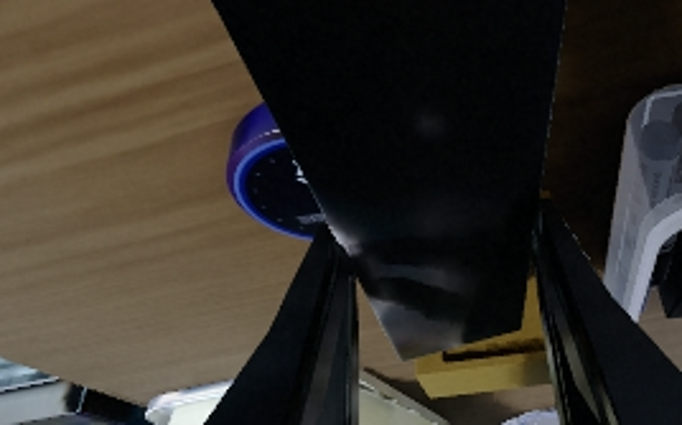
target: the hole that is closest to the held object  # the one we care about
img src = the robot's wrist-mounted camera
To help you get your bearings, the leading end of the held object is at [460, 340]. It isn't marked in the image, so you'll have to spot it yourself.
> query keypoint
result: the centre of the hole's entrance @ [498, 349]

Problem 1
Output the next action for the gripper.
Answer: Swing the held object's tail end 4° left and 5° farther from the camera, pivoting on its leading end. Roll it 10° clockwise, as seen from its tail end. Move the held object 13.5 mm right and 1.6 mm farther from the camera. Then push it straight in.
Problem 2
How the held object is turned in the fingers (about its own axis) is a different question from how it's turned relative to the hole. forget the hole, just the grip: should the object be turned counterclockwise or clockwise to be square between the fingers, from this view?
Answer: clockwise
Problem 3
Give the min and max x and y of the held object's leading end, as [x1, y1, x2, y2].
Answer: [398, 318, 522, 363]
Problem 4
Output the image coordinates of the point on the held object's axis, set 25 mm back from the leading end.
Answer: [457, 319]
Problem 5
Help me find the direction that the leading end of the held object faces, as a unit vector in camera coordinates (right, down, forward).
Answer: [0.04, 0.52, 0.85]
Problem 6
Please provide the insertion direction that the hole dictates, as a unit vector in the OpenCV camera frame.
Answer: [0.14, 0.57, 0.81]
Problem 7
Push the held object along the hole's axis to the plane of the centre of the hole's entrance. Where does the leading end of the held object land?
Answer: [469, 363]
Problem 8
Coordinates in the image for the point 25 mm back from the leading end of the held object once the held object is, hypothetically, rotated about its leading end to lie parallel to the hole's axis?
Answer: [450, 314]
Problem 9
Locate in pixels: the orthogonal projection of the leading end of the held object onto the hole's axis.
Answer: [492, 325]
